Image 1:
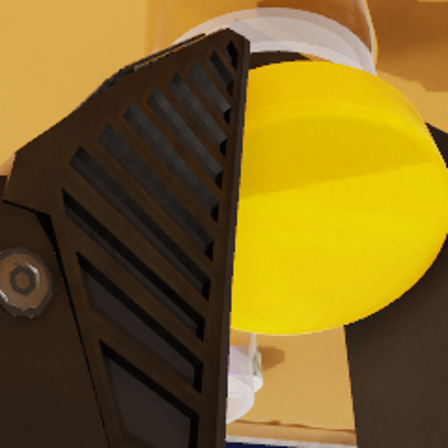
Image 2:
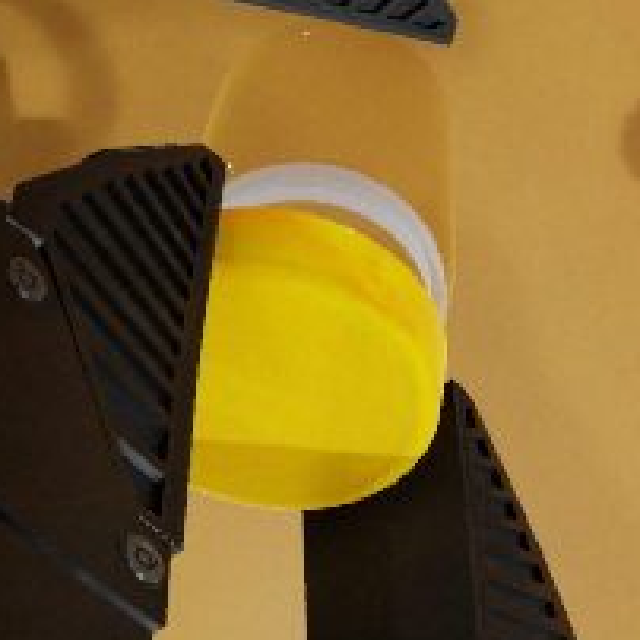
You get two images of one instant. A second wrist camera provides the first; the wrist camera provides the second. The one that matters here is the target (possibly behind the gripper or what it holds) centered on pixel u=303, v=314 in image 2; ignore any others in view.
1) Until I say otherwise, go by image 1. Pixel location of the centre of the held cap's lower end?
(291, 177)

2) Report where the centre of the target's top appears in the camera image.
(267, 124)

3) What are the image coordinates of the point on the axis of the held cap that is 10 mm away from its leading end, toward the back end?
(302, 223)

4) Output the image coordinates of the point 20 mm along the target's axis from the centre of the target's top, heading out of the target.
(279, 234)

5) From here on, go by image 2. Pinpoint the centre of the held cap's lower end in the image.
(275, 334)

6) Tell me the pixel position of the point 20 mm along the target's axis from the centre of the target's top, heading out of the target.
(290, 396)

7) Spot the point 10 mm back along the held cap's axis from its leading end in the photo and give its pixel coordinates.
(262, 390)

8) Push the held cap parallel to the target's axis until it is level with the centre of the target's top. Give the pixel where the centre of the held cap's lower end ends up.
(282, 299)

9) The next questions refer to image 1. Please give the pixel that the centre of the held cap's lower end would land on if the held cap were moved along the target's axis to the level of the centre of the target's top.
(285, 130)

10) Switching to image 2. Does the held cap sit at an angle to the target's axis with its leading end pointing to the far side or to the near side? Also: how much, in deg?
Near side, 14°

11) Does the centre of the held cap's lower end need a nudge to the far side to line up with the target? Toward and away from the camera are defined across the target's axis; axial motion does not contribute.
Yes

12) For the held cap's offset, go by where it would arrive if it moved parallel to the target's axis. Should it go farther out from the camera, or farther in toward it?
Farther out from the camera, 1.7 mm.

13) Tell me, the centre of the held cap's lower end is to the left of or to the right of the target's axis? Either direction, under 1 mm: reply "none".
Left

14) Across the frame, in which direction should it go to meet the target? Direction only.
right

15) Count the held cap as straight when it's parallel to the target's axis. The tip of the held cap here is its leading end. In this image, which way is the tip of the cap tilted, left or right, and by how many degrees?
Right, 2 degrees

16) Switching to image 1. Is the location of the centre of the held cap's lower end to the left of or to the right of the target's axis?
Right

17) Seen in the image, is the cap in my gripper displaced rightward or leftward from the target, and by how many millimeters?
Rightward, 2.8 mm
